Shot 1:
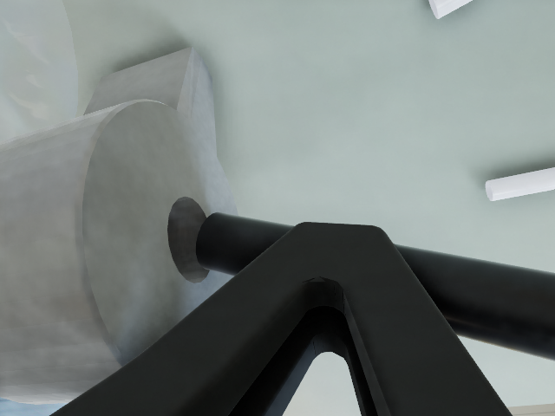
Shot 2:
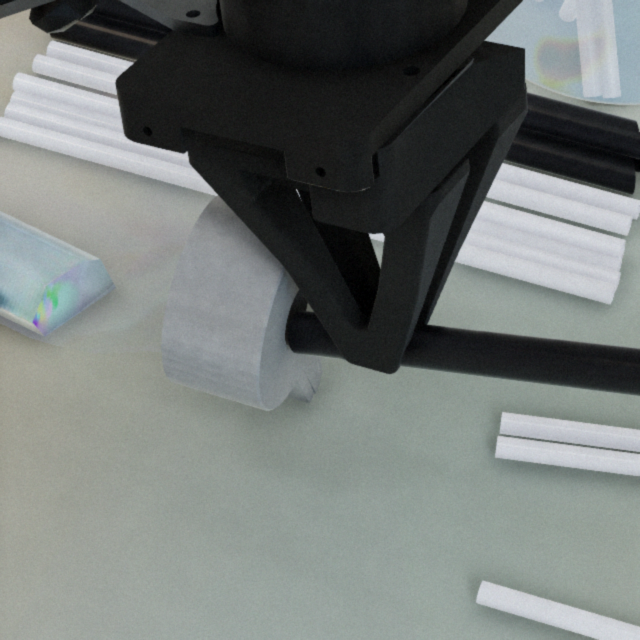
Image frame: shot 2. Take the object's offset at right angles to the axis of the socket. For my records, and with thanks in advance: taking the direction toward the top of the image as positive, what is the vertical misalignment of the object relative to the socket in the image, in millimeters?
-4.0 mm
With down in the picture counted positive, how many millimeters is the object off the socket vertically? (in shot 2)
4.0 mm
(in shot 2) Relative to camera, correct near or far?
Far
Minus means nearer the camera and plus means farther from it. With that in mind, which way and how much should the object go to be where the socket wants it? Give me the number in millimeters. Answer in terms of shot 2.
+0.8 mm
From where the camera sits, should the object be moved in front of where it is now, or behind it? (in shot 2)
behind
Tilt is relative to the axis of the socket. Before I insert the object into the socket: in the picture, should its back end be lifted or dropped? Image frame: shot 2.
Dropped
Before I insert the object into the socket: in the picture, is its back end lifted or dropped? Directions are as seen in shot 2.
Lifted
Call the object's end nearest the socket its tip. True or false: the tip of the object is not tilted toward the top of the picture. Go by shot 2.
True
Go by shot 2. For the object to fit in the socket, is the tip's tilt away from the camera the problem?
Yes
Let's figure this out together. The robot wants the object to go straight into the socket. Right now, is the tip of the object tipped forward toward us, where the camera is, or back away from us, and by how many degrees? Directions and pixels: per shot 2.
Back away from us, 20 degrees.
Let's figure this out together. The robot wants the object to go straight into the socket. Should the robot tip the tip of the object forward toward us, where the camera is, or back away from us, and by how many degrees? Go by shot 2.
Forward toward us, 20 degrees.
